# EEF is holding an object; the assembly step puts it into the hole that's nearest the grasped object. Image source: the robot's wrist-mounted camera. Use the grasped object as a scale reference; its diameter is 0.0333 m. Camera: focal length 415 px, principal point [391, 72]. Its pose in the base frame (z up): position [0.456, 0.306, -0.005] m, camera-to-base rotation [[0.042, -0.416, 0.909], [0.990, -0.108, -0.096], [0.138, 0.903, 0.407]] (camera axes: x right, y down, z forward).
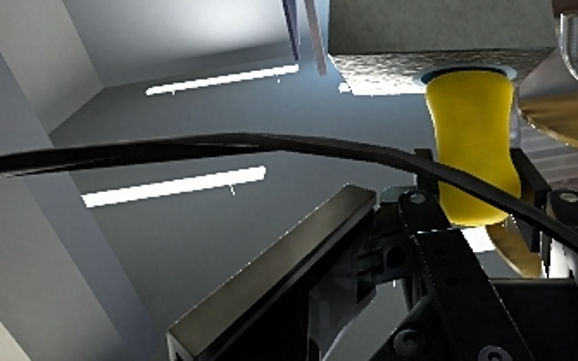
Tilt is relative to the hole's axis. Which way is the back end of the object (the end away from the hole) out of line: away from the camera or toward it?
Toward it

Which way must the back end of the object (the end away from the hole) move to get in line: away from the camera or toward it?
Away from the camera

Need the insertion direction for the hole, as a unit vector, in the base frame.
[0.64, 0.06, -0.76]

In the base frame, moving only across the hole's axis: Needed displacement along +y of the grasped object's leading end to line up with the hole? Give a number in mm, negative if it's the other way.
-1.3

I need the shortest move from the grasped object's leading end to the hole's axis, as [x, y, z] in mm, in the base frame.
[2.9, -1.3, 2.4]

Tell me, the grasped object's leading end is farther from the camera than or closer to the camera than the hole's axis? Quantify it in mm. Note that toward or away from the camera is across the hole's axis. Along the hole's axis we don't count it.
Hard to tell from this view: probably between 12.0 mm closer and 0.0 mm. I'd look again from closer, or from another side.

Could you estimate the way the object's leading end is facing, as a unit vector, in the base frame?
[0.70, 0.06, -0.71]
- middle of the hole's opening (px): [462, 78]
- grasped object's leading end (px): [467, 83]
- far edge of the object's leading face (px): [467, 95]
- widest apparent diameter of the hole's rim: 86 px
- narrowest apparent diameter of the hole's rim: 21 px
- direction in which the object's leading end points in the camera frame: [0.00, -0.94, 0.35]
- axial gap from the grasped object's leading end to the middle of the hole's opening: 3.2 mm
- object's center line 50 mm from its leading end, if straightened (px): [476, 219]
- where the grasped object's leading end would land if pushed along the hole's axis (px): [466, 75]
